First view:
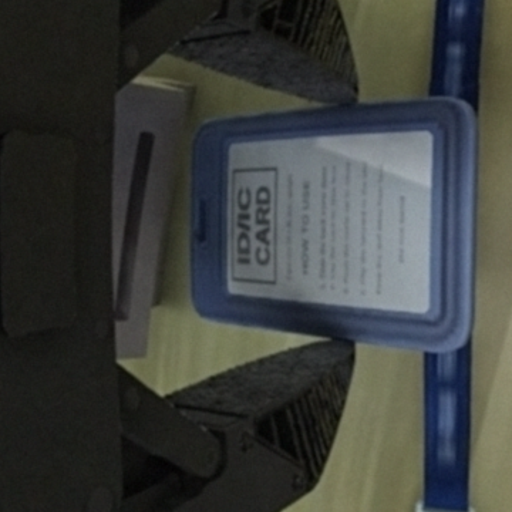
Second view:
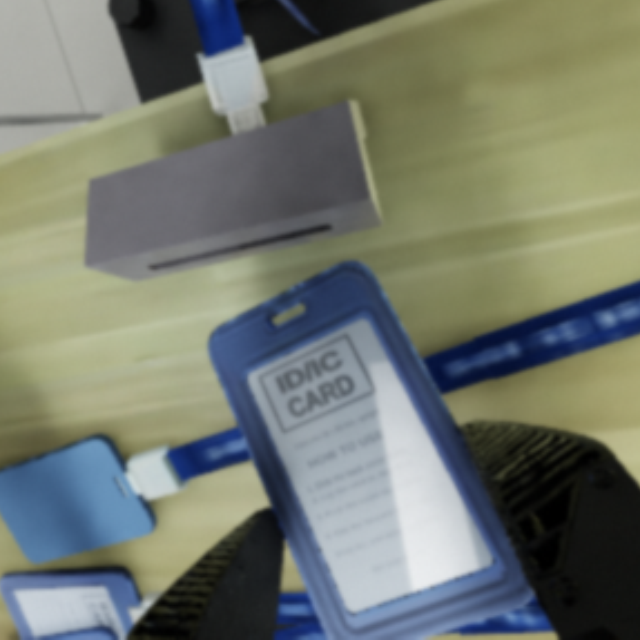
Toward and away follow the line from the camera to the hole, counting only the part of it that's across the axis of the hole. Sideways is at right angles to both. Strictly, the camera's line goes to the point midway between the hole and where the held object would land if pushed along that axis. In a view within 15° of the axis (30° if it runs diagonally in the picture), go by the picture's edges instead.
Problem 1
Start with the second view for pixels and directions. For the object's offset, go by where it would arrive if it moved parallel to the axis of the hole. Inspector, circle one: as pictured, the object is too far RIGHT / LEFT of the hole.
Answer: Right
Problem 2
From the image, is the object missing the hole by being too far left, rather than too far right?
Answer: No
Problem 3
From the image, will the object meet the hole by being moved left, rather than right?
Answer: Yes
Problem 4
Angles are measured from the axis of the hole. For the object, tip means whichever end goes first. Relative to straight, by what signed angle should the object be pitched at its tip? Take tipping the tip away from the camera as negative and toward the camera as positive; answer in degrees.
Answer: -7°
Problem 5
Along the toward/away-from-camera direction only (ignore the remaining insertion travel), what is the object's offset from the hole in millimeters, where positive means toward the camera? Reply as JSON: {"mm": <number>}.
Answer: {"mm": -13.2}
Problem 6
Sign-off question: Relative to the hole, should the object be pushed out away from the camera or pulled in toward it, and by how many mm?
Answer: In toward the camera, 13.2 mm
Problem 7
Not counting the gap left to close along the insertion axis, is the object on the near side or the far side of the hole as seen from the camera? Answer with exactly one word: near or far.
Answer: far
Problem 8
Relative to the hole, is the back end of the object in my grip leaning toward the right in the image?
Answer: Yes
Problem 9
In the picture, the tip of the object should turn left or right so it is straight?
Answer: right
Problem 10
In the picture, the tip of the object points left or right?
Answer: left
